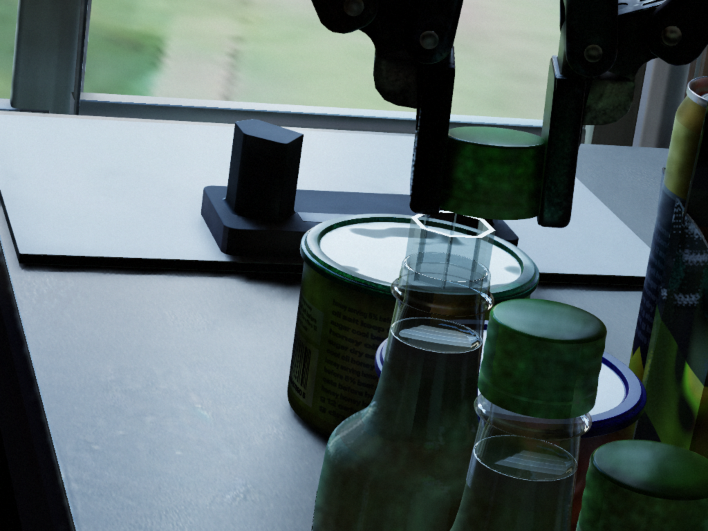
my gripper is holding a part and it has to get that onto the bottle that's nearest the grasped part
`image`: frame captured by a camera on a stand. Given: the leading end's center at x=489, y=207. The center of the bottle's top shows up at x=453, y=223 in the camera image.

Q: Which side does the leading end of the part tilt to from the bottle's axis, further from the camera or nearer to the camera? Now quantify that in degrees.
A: 5.1° nearer
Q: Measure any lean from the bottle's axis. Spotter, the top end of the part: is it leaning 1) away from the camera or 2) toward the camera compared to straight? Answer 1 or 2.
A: 1
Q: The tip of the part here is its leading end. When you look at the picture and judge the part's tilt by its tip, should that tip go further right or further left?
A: The tip should go further left.
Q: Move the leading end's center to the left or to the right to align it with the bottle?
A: Left
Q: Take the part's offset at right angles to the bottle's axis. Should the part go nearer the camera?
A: Yes
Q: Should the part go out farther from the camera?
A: No
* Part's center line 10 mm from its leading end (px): x=492, y=167
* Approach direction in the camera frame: [-0.13, 0.93, 0.33]
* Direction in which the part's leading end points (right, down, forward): [-0.08, 0.97, 0.24]
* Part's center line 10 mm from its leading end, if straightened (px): x=495, y=168
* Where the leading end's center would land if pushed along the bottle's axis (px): x=486, y=224
